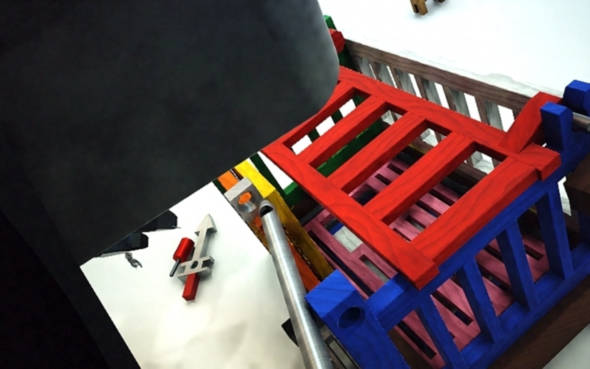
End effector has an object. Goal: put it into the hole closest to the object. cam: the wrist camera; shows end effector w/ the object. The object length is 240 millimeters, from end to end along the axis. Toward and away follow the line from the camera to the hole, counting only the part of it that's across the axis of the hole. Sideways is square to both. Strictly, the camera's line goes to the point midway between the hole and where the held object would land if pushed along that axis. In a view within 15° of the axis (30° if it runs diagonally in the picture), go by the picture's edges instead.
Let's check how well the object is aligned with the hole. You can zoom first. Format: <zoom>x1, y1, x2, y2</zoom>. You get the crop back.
<zoom>220, 150, 320, 250</zoom>
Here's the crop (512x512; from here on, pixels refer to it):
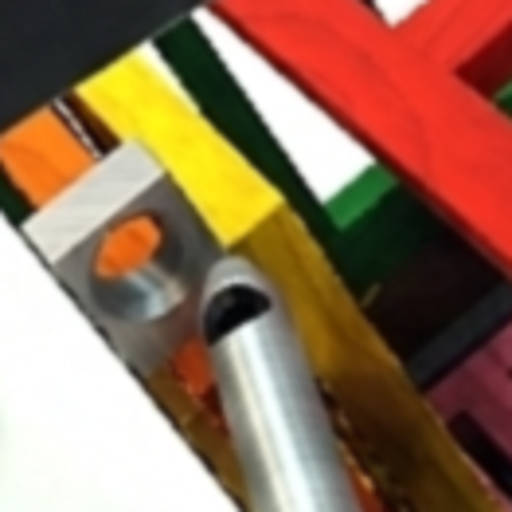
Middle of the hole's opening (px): (145, 265)
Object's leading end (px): (231, 277)
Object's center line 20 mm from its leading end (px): (273, 407)
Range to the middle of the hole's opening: 22.9 cm
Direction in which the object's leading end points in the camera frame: [-0.23, -0.50, 0.83]
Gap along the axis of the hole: 1.07 cm
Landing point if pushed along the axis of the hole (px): (184, 226)

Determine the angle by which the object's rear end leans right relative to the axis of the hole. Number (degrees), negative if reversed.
-14

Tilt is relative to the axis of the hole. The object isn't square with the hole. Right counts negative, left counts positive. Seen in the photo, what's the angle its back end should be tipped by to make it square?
-14°

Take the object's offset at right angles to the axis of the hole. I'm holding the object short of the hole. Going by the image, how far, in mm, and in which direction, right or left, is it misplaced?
5.1 mm, right
